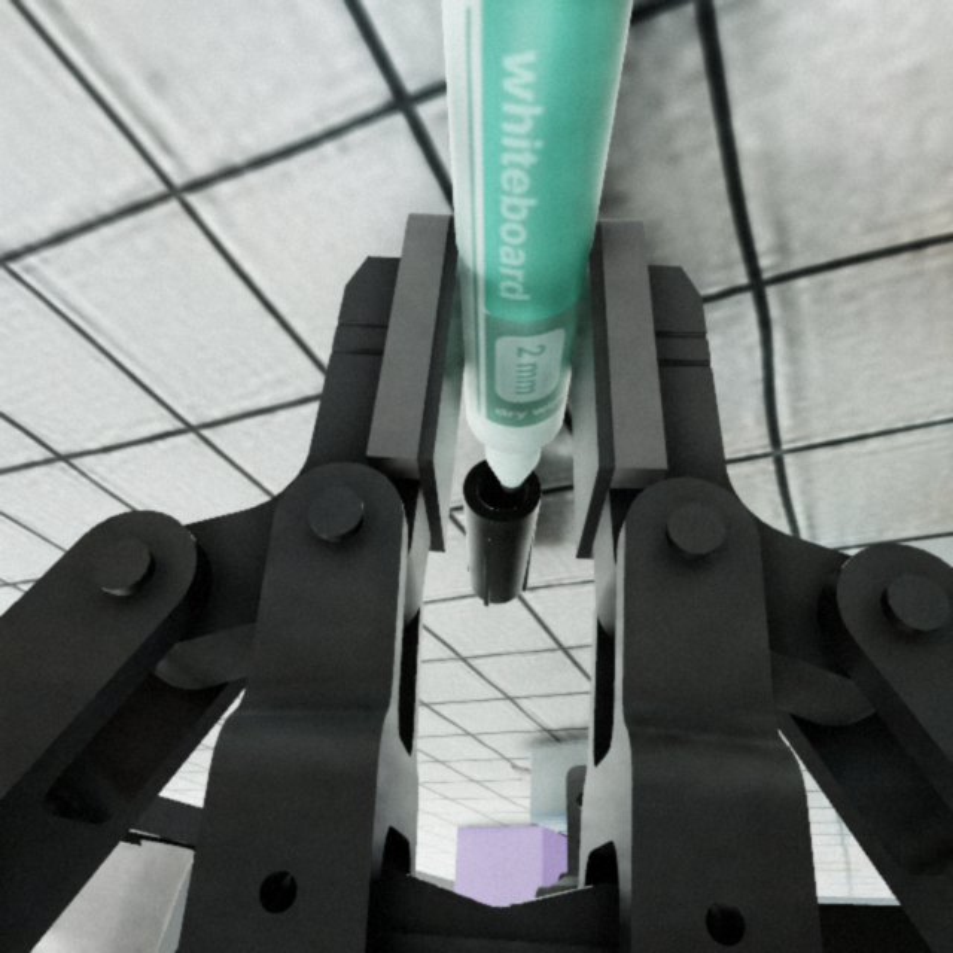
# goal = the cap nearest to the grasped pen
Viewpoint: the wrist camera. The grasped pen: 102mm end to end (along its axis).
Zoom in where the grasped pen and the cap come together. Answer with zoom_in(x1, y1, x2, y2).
zoom_in(450, 370, 620, 540)
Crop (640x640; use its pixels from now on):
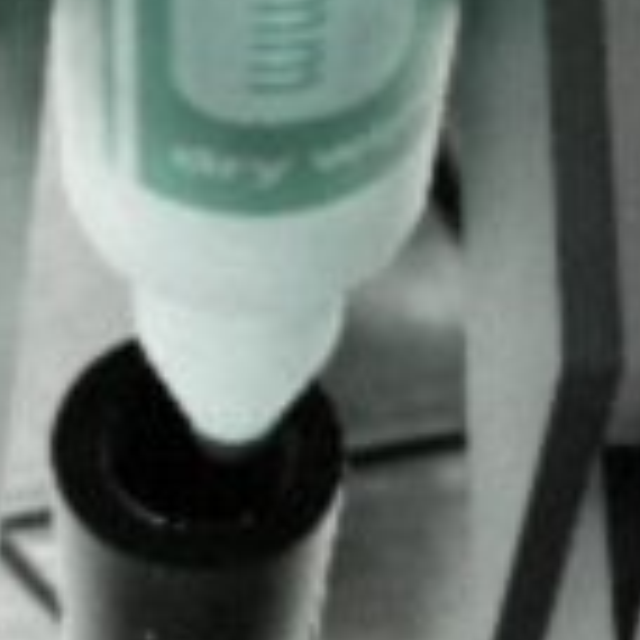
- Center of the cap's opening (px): (198, 443)
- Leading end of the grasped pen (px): (231, 427)
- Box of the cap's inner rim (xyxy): [102, 365, 293, 524]
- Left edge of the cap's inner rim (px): (102, 437)
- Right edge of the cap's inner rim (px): (294, 449)
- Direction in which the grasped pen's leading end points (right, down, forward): [0.02, 0.44, 0.90]
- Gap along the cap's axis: 2.2 mm
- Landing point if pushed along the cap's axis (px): (229, 449)
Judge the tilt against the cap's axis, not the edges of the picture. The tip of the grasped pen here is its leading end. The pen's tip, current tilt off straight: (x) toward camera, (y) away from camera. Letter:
y
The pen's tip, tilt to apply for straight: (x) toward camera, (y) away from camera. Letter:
x
